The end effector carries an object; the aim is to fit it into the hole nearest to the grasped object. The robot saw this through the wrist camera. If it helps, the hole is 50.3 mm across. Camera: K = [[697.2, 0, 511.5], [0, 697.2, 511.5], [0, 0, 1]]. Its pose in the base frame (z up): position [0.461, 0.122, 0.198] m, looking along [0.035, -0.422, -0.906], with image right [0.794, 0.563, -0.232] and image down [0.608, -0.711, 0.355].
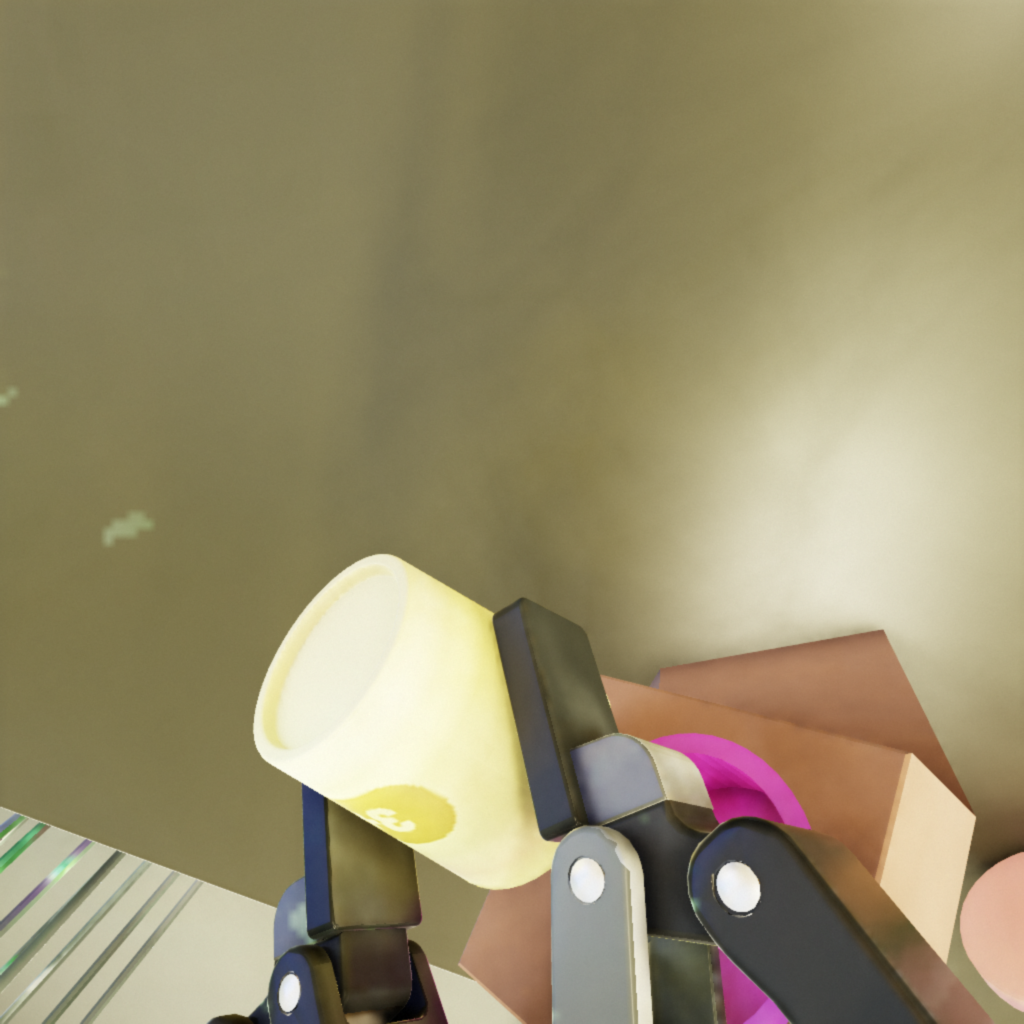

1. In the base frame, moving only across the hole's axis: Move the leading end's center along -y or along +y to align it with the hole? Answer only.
+y
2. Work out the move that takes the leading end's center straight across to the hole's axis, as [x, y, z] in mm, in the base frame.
[11.7, 10.6, 17.8]
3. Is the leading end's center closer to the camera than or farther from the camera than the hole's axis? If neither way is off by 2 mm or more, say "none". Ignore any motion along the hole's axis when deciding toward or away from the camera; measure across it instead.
farther
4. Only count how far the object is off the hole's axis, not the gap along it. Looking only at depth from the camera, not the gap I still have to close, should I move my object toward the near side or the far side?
Toward the near side.
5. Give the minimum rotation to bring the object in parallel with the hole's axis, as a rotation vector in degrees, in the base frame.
[1, 1, 1]
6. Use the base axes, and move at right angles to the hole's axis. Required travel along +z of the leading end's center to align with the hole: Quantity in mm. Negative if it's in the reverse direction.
17.8
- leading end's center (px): (517, 761)
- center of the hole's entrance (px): (671, 881)
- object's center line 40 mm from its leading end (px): (368, 673)
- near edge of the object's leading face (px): (600, 802)
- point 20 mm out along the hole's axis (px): (611, 851)
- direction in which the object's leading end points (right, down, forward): [0.65, 0.56, 0.51]
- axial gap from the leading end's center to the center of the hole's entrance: 28.3 mm
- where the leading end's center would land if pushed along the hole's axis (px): (601, 807)
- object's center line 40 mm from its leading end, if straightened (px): (365, 678)
